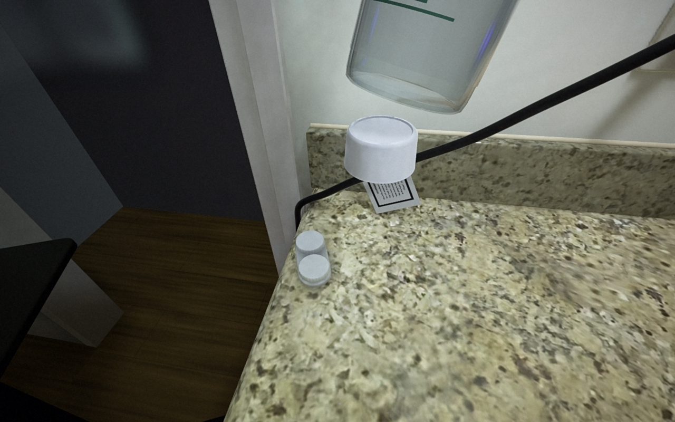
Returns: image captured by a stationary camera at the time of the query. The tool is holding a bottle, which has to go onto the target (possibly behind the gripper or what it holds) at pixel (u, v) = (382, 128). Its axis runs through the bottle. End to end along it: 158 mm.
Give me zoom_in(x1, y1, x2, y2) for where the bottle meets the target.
zoom_in(310, 0, 510, 200)
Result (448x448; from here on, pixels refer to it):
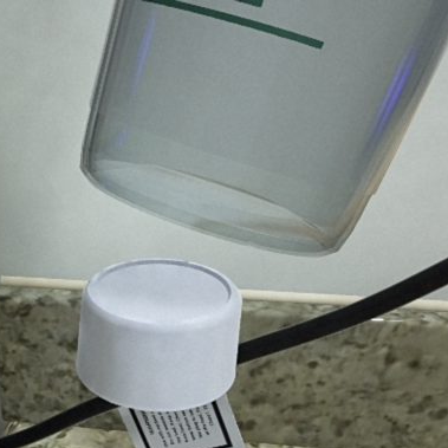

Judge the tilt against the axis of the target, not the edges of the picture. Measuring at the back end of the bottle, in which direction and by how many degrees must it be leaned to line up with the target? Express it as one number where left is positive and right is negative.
+14°

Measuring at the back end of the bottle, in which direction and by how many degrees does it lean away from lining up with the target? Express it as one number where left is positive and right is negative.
-14°

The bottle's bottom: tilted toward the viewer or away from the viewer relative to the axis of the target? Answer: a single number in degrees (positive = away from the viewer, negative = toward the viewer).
-10

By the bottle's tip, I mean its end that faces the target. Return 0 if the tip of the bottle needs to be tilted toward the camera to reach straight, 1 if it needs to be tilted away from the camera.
1

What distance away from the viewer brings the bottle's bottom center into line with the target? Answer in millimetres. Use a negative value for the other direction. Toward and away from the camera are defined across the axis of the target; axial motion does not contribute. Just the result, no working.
-6.0

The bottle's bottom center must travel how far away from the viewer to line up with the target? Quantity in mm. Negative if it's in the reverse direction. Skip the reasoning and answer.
-6.0

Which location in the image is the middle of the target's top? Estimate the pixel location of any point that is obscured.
[161, 287]

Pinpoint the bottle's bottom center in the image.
[206, 210]

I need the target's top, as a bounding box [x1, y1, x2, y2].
[85, 256, 241, 325]

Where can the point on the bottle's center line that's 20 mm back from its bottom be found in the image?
[246, 100]

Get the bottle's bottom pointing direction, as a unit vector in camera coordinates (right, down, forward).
[-0.25, 0.81, 0.54]

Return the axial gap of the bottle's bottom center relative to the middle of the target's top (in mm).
14.4 mm

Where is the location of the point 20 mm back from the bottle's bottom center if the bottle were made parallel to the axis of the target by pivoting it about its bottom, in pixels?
[221, 99]

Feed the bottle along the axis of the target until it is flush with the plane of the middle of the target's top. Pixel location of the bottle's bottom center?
[198, 277]
